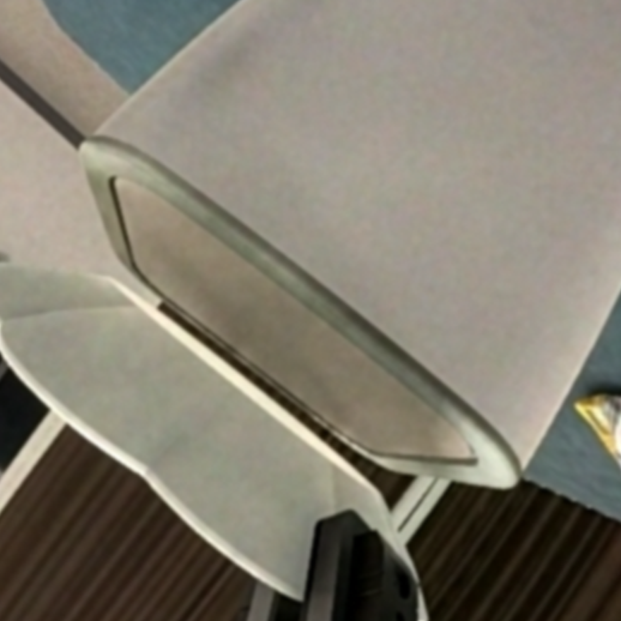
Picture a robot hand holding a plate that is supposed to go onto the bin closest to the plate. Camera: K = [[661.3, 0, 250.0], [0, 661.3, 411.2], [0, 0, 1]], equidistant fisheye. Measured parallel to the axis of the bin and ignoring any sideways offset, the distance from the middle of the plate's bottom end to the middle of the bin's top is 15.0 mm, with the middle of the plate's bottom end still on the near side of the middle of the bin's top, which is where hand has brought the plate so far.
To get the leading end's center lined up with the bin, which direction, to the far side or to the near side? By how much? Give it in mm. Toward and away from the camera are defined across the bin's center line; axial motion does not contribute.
Can't tell exactly from this view: probably between 4.0 mm to the near side and 8.0 mm to the far side. A closer look or another angle would help.

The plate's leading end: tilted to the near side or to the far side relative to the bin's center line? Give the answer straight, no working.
near side

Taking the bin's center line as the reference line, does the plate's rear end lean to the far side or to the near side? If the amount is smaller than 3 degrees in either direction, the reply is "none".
far side

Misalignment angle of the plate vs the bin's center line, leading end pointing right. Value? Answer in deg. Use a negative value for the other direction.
1

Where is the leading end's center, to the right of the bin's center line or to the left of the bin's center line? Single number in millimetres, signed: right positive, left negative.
0.6
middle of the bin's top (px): (271, 345)
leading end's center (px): (244, 383)
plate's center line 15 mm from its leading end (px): (212, 423)
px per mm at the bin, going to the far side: 0.6
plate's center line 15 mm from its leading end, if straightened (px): (213, 424)
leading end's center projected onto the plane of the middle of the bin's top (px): (275, 343)
